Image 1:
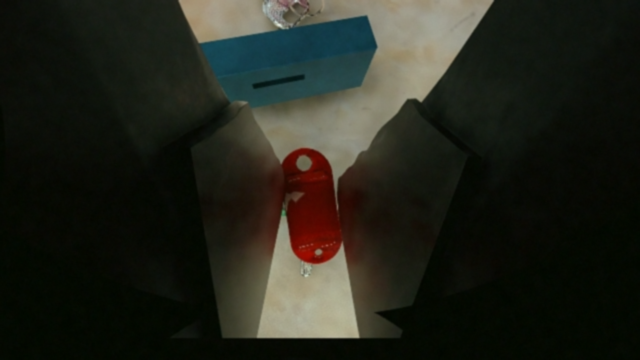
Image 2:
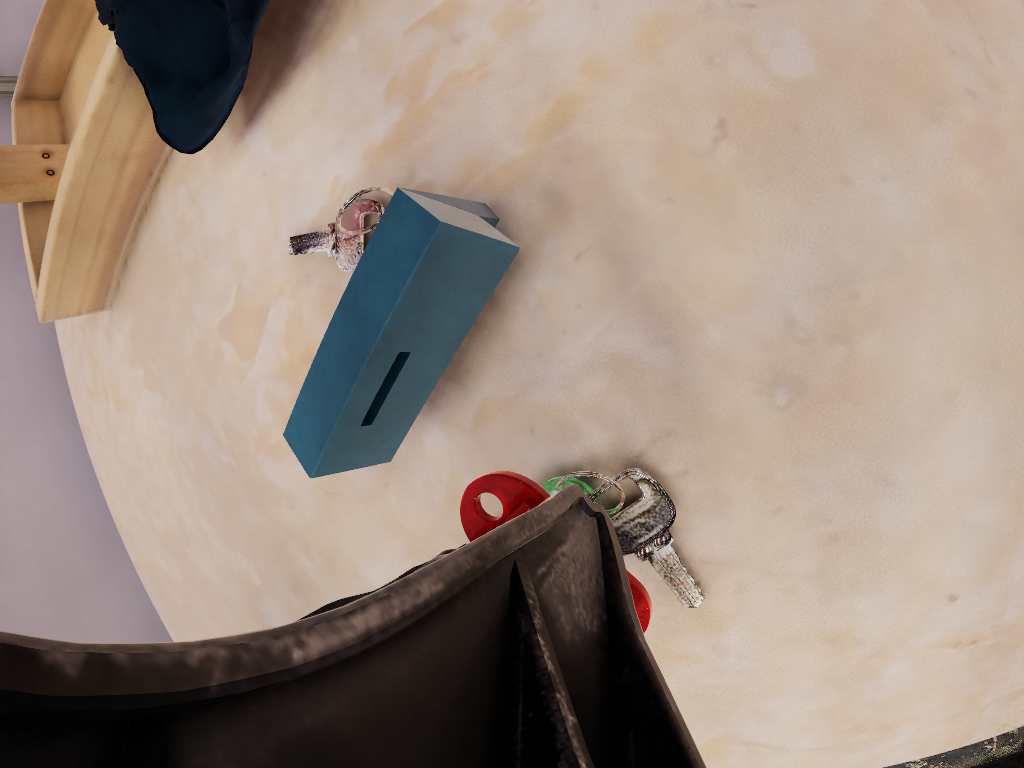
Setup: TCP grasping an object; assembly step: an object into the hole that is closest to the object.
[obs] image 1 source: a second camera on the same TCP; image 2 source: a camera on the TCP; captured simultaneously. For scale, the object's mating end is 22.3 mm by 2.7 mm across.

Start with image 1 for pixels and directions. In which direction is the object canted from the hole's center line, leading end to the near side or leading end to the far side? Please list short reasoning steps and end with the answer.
If it were straight, the object would be seen about 72° from end-on
It's seen about 83° from end-on
Its tail end leans 83 - 72 = 11° to the far side, so its leading end points to the near side
So: Near side
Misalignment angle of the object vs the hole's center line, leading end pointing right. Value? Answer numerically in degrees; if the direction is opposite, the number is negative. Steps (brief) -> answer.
Leading end at (301, 148)
30 mm back along its center line: (312, 218)
If it were straight, that would be at (319, 218)
The difference has a component of 6.3 px left
At about 2.44 px/mm, that's 6.3 / 2.44 = 2.6 mm
Its tail end leans asin(2.6 / 30) = 5° that way, so its leading end points right
So: 5
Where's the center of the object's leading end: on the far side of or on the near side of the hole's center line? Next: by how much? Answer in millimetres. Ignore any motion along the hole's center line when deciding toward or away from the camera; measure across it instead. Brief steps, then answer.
Image 1: leading end at (301, 148), hole at (279, 81)
Image 2: leading end at (470, 483), hole at (384, 390)
Let g be the gap along the axis, d the offset away from image 1's camera, and s the offset to the right in image 1
s ≈ 2.4 mm
In image 1 it looks 27.1 mm out along the axis: 0.84 g + 0.54 d - 0.01 s = 27.1
In image 2 it looks 1.2 mm across the axis (right is positive): 0.65 d + 0.76 s = 1.2
Solving: g = 32.9 mm, d = -1.0 mm
So: Near side, 1.0 mm
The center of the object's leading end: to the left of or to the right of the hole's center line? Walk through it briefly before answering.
Leading end at (301, 148), hole at (279, 81)
Gap along the axis ≈ 32.8 mm
Pushed straight in, it lands at (284, 79)
Its miss has a component of 5.5 px right
Scale that way ≈ 2.26 px/mm
Offset = 5.5 / 2.26 = 2.4 mm
So: Right
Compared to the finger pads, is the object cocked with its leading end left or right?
Left
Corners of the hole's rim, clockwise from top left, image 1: (251, 84), (304, 74), (304, 79), (253, 89)
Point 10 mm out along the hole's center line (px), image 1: (284, 101)
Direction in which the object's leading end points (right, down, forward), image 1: [-0.16, -0.99, -0.02]
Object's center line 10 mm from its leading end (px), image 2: (503, 517)
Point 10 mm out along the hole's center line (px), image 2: (407, 418)
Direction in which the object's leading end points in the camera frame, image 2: [-0.71, -0.68, 0.19]
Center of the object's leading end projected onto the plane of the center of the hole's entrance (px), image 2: (384, 383)
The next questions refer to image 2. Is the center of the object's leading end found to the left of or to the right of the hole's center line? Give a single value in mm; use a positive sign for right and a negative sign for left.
1.2
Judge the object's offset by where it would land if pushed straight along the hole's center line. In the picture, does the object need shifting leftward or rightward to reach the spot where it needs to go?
It needs shifting leftward.
